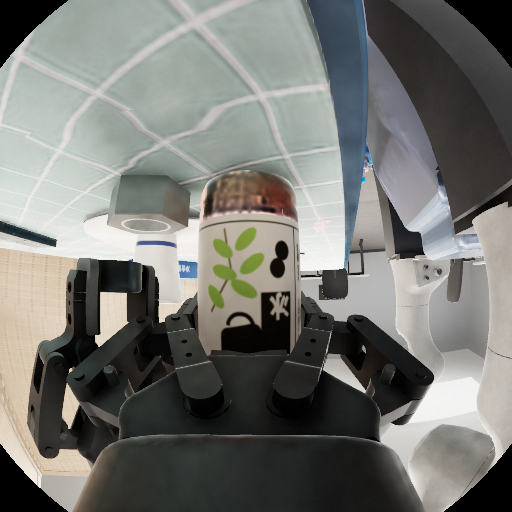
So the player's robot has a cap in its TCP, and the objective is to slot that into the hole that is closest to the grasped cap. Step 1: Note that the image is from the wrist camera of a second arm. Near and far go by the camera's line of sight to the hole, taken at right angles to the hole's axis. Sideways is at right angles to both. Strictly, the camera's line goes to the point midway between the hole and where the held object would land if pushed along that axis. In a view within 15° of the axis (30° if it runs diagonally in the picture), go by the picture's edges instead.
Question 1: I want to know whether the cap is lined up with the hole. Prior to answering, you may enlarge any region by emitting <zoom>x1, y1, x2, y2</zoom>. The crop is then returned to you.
<zoom>0, 120, 200, 320</zoom>
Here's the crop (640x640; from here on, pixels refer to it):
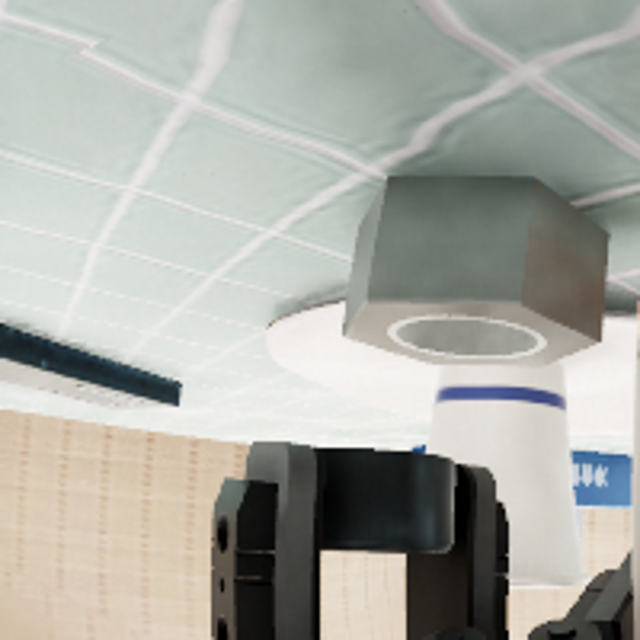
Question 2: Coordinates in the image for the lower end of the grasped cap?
x=374, y=456
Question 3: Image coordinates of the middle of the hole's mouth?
x=466, y=339
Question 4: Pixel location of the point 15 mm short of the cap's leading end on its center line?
x=372, y=541
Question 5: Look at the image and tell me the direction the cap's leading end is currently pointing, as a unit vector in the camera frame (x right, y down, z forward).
[-0.02, -0.99, 0.13]
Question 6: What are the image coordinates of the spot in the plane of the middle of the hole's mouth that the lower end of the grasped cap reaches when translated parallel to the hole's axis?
x=387, y=307
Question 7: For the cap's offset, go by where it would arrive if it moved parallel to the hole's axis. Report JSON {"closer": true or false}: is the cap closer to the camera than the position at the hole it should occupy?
{"closer": true}
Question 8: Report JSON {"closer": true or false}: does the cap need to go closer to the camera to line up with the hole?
{"closer": false}
